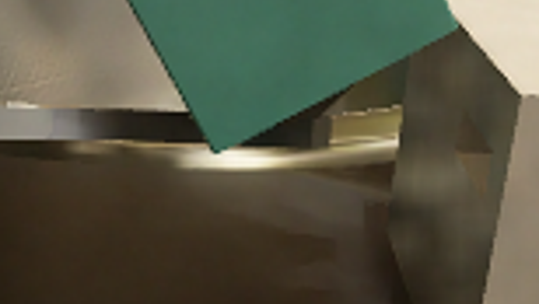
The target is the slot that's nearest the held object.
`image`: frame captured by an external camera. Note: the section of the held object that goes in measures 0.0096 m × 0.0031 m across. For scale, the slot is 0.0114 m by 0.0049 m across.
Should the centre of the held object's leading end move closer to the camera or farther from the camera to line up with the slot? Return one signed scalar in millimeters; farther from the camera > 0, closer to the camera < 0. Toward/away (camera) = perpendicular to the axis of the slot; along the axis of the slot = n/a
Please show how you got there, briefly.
Leading end at (329, 132), slot at (472, 151)
Gap along the axis ≈ 12.7 mm
Pushed straight in, it lands at (457, 137)
Its miss has a component of 15.8 px farther from the camera
Scale that way ≈ 2.77 px/mm
Offset = 15.8 / 2.77 = 5.7 mm
So: -5.7
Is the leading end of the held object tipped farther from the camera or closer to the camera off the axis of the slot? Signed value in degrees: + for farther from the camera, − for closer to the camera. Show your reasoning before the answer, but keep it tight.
If it were straight, the held object would be seen about 83° from end-on
It's seen about 83° from end-on
Its back end leans 83 - 83 = 0°
So: 0
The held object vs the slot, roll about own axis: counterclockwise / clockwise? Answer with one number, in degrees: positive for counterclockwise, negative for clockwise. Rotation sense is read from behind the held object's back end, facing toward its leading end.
19
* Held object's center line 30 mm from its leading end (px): (29, 120)
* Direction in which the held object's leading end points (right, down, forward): [1.00, 0.04, -0.02]
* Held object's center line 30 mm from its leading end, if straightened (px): (29, 119)
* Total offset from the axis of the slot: 5.8 mm
